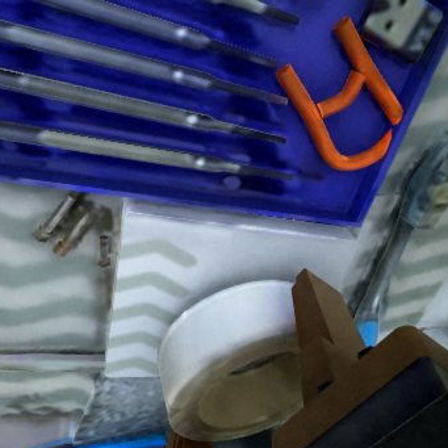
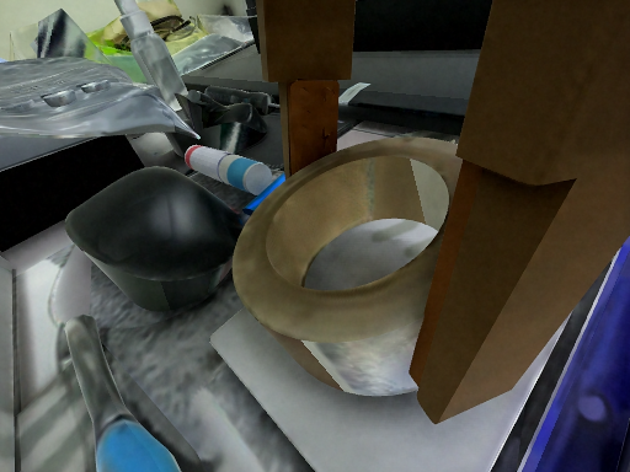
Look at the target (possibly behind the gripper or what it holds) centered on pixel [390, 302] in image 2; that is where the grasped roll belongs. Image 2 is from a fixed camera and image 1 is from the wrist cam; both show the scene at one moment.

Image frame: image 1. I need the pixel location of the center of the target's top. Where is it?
(230, 311)
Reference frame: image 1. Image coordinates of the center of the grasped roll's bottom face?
(241, 340)
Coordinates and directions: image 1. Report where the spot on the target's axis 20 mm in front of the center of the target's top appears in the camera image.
(244, 355)
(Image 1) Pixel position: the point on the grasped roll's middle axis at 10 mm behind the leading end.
(251, 366)
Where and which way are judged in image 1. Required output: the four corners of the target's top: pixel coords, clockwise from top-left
(123, 211), (362, 241), (299, 375), (103, 379)
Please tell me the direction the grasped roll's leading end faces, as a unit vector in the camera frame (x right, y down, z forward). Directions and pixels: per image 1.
[-0.33, -0.66, 0.67]
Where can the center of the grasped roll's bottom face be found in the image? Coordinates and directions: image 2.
(375, 273)
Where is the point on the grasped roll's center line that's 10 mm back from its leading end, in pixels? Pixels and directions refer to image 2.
(362, 243)
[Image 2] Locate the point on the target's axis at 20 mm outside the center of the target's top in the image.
(383, 246)
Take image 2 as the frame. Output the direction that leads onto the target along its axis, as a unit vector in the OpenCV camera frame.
[0.22, 0.73, 0.64]
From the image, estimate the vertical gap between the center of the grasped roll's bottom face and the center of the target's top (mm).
12
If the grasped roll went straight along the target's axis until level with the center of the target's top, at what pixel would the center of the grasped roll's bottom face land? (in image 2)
(379, 302)
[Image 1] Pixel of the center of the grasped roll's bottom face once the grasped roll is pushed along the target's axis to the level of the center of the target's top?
(233, 316)
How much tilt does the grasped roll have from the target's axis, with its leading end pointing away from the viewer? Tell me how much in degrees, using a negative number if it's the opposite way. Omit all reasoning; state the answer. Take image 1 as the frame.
-10
